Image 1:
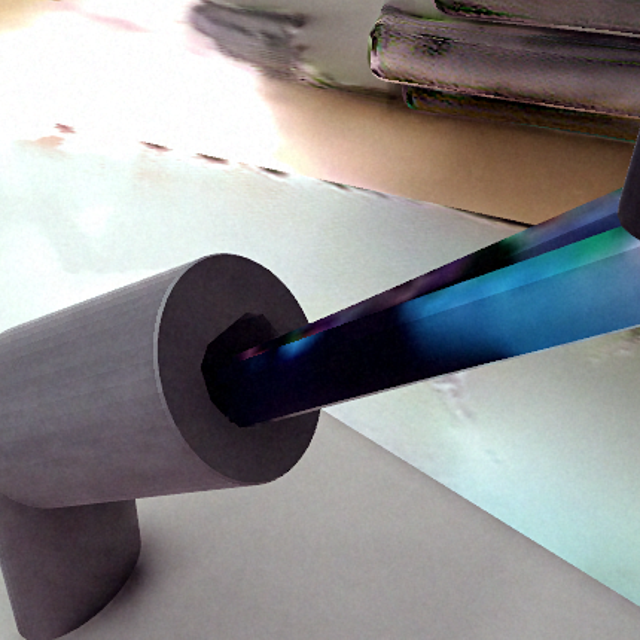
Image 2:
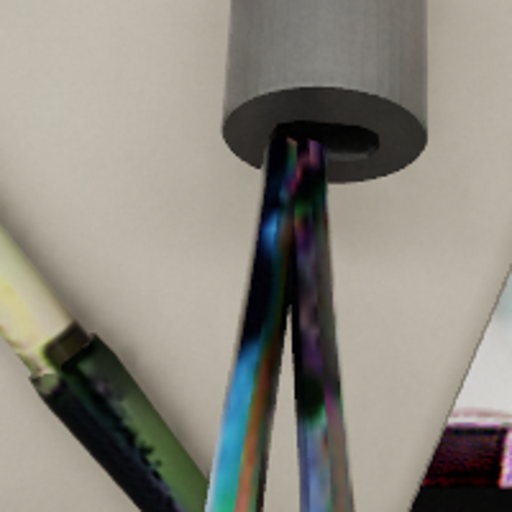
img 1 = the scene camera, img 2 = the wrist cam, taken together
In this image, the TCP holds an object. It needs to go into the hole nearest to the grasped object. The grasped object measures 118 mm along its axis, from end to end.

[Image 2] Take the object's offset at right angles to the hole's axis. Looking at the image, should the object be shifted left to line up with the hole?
No

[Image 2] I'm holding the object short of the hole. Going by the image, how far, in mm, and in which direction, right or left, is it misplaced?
5 mm, left

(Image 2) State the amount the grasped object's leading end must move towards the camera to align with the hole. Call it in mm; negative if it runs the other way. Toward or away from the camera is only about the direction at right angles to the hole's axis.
2

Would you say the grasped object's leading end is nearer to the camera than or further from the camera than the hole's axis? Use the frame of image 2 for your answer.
further

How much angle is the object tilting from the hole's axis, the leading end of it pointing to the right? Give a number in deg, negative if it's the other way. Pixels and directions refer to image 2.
-0.3

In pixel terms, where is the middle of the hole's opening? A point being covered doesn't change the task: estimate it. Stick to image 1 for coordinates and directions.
[247, 366]

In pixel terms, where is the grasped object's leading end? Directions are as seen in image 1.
[243, 391]

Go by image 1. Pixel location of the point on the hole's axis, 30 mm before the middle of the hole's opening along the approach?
[395, 330]

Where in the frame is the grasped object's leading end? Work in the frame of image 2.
[295, 153]

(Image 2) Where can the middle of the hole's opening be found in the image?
[324, 141]

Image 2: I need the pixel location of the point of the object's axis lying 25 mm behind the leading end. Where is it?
[290, 275]

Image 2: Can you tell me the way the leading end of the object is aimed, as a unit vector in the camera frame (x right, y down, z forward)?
[0.01, -0.94, 0.33]

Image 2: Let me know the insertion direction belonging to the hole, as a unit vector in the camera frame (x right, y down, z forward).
[0.02, -0.97, 0.24]

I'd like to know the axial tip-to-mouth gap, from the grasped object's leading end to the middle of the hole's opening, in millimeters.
2

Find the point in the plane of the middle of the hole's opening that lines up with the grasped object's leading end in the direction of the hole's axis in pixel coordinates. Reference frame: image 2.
[296, 144]

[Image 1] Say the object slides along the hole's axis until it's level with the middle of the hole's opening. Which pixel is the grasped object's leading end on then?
[235, 393]
